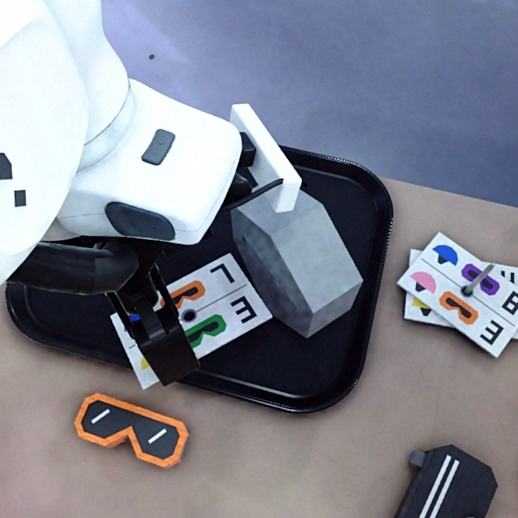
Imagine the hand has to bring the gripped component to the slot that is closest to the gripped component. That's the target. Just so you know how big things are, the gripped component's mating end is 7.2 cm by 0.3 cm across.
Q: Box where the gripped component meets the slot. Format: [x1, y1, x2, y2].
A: [100, 150, 390, 440]
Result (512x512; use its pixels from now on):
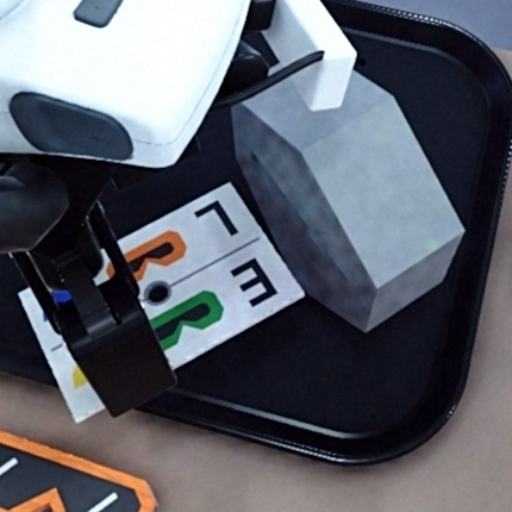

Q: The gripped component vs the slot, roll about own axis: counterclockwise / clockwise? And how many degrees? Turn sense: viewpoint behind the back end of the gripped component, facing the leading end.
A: counterclockwise, 13°

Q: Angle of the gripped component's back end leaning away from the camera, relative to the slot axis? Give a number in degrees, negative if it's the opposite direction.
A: 3

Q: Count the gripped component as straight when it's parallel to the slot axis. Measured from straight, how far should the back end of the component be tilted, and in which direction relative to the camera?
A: 3°, toward the camera

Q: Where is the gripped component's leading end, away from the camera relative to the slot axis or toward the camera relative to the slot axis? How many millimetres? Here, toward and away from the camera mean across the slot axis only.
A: Unclear from this view: somewhere between 9.0 mm away and 19.0 mm away. A closer look or another angle would help.

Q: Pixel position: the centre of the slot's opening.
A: (297, 216)

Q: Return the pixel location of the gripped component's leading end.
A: (265, 236)

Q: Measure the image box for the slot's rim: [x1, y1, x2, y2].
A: [250, 148, 348, 286]

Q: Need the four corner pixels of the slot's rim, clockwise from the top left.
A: (250, 148), (348, 280), (347, 286), (250, 156)

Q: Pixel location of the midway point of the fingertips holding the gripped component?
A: (112, 332)

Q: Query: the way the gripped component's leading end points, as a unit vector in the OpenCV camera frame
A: [0.87, -0.46, 0.18]

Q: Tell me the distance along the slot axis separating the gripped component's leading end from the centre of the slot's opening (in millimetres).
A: 15.3 mm

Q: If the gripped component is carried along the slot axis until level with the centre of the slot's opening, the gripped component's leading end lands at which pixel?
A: (293, 219)

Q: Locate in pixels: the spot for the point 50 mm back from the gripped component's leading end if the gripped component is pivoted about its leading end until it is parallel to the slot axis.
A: (172, 295)
